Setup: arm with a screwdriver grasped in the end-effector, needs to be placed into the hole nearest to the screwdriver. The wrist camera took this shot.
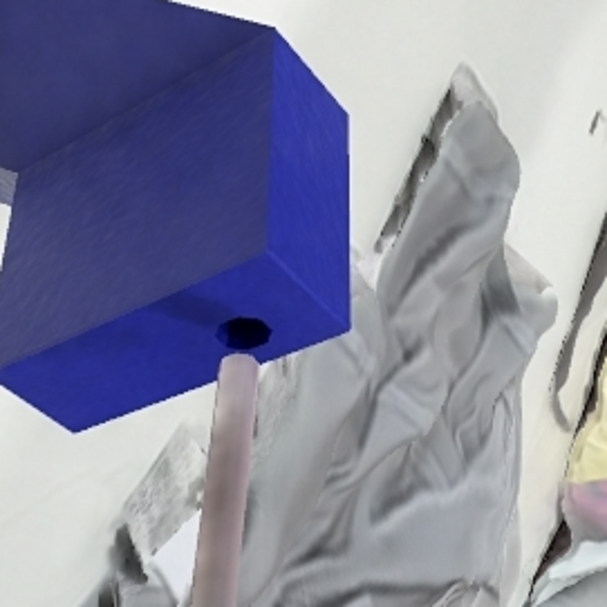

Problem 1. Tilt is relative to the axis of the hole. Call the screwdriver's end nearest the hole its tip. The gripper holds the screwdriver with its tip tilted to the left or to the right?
The tip is tilted to the right.
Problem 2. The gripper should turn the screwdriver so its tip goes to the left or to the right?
So the tip goes to the left.
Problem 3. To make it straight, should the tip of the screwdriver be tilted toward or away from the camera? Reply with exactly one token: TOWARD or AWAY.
TOWARD
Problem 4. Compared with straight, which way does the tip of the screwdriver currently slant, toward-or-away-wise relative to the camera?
Away from the camera
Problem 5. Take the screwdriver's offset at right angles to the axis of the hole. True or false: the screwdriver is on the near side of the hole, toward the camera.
True
